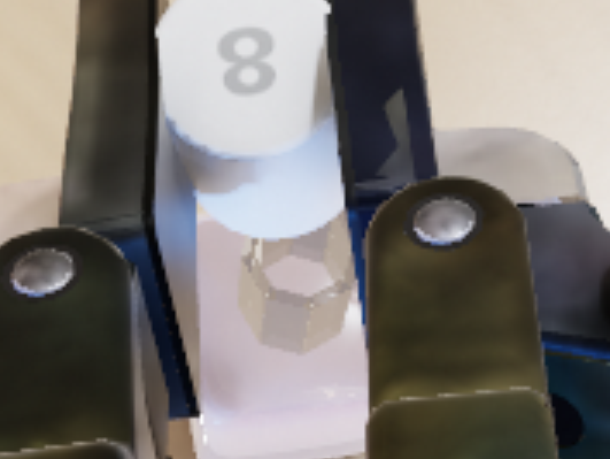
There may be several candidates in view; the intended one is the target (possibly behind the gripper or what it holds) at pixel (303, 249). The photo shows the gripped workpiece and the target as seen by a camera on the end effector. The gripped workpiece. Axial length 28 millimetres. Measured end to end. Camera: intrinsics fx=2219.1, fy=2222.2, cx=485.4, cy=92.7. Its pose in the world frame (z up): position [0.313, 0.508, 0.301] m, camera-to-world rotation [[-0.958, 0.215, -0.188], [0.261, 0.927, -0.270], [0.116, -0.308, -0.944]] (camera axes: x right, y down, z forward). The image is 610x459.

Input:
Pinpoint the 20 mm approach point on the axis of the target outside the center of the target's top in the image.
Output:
(311, 201)

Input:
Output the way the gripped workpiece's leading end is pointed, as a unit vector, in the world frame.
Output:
[-0.11, 0.01, -0.99]

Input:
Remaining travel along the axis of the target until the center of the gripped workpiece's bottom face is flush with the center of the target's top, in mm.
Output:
Unclear when looking along the axis: about 23 to 48 mm. A side view would help.

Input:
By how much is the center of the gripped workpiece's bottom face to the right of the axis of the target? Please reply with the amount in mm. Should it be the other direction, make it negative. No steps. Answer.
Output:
-3.9

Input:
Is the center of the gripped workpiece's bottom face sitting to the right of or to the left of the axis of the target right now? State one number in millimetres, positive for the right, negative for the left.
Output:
-3.9

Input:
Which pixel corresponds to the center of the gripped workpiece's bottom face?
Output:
(275, 149)

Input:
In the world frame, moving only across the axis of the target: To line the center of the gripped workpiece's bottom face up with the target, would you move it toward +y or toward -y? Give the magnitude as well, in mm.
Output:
3.3 mm +y

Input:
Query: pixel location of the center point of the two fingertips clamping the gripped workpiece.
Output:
(256, 37)

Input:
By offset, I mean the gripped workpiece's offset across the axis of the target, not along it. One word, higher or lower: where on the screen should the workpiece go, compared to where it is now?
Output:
lower

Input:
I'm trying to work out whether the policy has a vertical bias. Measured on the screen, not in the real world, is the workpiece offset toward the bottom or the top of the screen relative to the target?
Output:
Top

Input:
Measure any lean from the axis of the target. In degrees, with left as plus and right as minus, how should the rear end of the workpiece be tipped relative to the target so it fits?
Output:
-6°

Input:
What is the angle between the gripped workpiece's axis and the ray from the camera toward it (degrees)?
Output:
17

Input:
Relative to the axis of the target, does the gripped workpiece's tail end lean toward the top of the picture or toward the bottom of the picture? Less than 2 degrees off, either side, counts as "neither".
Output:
neither

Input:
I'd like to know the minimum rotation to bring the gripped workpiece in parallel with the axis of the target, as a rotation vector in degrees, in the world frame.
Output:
[-1, -6, 0]

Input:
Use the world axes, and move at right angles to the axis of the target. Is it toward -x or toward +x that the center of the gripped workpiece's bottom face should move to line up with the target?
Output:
-x

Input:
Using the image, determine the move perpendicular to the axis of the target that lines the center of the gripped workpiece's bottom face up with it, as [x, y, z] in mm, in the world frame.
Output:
[-3.1, 3.3, 0.0]

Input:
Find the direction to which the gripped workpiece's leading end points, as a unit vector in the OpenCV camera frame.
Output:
[0.00, 0.29, 0.96]
